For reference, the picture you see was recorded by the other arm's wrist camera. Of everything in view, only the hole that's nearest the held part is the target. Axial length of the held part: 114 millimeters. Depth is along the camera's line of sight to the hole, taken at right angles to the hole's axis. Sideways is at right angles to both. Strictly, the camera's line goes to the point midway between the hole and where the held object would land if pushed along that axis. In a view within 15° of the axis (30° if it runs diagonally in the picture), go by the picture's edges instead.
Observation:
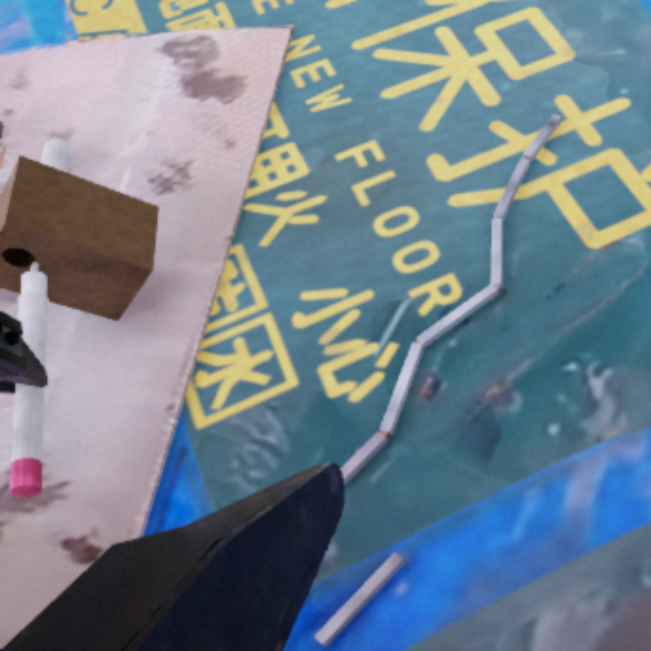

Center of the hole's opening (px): [18, 257]
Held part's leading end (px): [35, 262]
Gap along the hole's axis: 4 mm
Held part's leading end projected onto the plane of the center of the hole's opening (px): [36, 256]

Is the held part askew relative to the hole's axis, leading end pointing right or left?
Left

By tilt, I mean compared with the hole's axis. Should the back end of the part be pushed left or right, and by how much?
Left, 5°
